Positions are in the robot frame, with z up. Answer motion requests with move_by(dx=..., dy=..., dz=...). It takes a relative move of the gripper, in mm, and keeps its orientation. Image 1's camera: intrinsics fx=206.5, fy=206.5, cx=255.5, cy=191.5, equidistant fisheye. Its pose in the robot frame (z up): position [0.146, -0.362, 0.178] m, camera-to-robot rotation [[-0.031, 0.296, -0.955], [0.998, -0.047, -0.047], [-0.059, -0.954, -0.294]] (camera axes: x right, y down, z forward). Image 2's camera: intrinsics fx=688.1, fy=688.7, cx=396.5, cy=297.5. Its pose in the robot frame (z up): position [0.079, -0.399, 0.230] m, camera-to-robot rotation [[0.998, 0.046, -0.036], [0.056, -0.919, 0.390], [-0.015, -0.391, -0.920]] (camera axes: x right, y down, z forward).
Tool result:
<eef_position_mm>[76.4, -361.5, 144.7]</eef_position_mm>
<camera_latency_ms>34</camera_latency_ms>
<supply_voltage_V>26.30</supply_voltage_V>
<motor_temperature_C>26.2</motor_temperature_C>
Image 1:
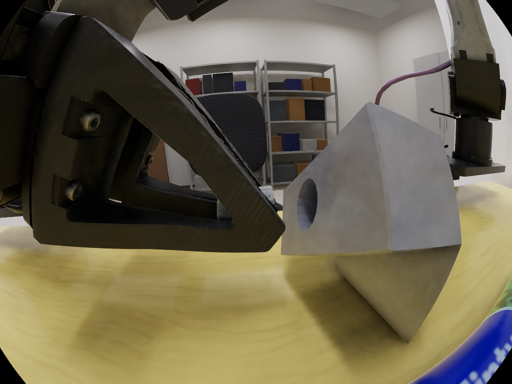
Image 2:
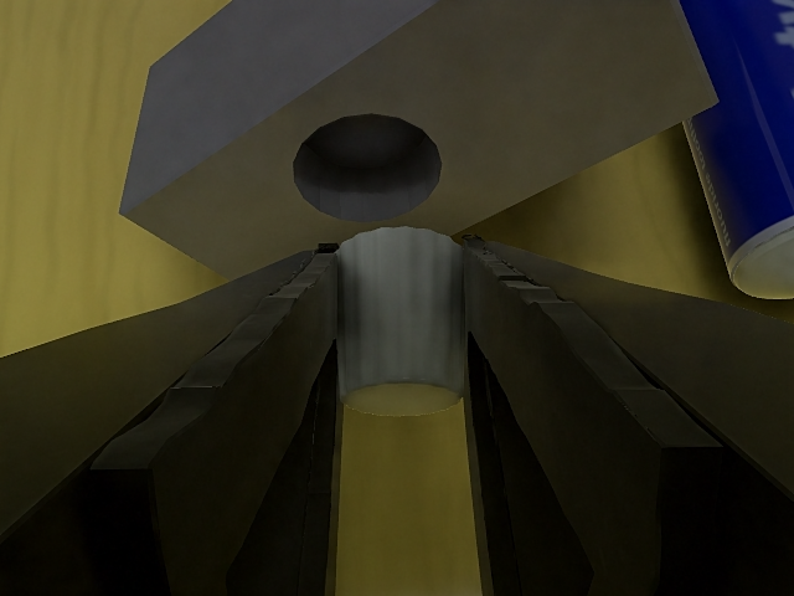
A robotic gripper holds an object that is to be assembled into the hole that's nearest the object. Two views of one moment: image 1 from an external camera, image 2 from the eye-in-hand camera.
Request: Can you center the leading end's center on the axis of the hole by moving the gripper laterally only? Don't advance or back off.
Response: move_by(dx=-3.4, dy=0.0, dz=2.2)

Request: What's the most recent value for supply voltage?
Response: 26.30 V
